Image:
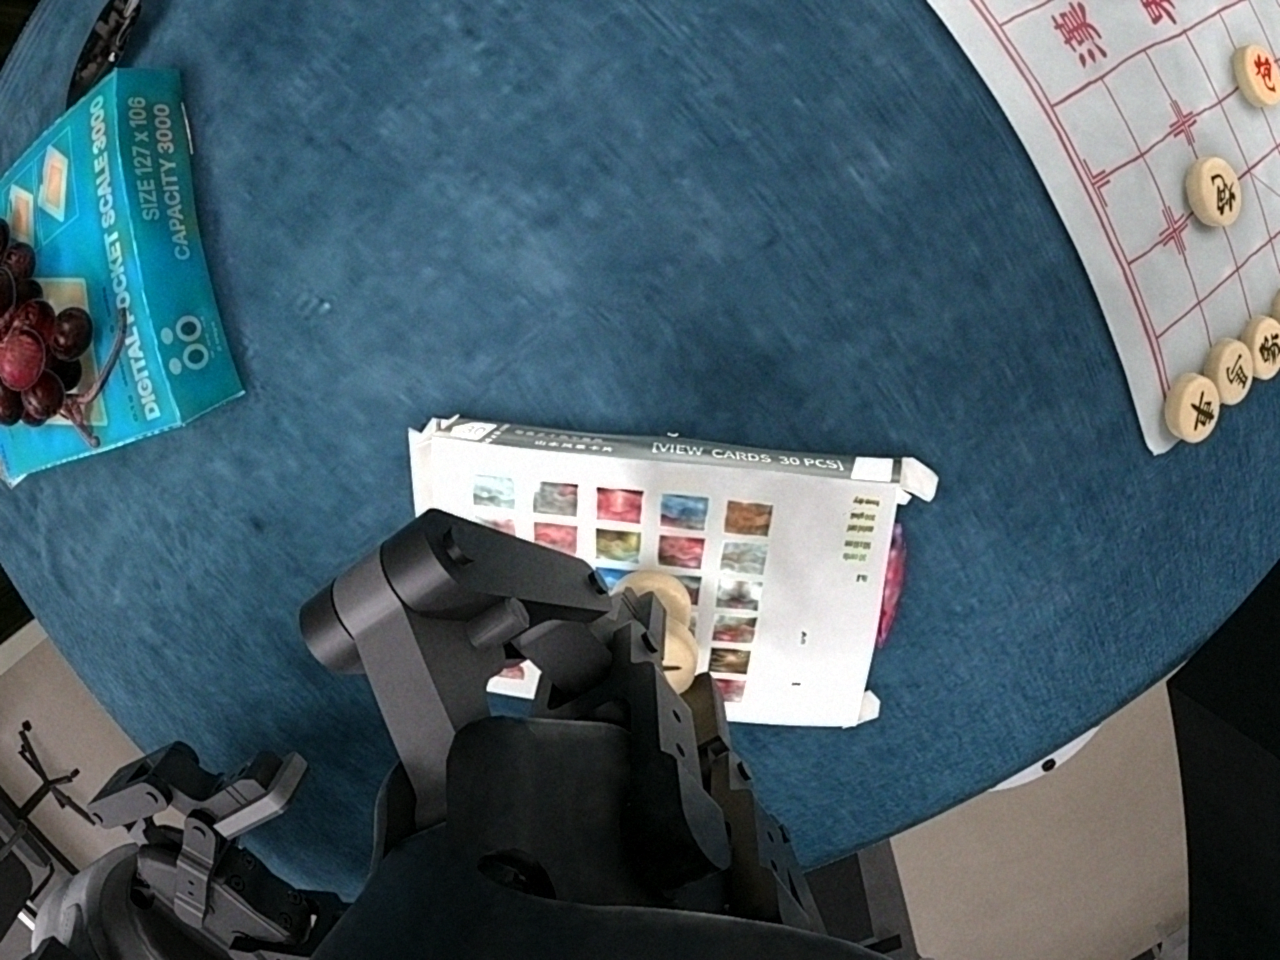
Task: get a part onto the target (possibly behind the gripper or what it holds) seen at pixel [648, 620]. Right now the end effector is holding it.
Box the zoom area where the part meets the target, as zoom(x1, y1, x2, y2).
zoom(550, 540, 740, 730)
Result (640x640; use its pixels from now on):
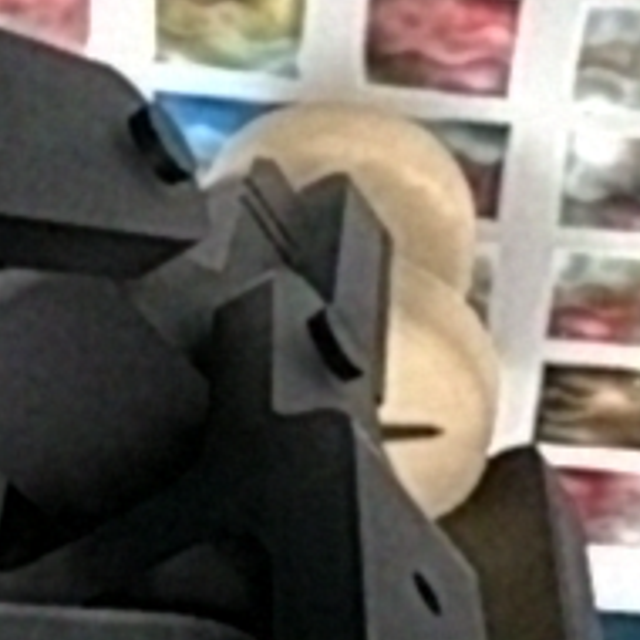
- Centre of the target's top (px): (331,269)
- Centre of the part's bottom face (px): (359,371)
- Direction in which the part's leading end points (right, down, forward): [0.21, -0.24, 0.95]
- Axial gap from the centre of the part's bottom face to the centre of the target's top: 7 mm
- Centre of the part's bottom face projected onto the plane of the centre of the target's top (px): (362,327)
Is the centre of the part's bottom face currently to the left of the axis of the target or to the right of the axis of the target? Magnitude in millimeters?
Right, 3 mm
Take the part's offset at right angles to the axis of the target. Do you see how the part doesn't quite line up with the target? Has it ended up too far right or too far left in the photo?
It's ended up too far right.
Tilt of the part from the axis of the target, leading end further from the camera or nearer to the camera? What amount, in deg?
Further, 6°
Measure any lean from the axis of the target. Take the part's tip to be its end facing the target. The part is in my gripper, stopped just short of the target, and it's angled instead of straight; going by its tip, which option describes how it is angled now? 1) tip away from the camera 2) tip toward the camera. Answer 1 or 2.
1
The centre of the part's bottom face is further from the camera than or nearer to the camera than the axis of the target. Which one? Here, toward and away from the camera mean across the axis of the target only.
Further
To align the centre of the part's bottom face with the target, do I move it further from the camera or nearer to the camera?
Nearer
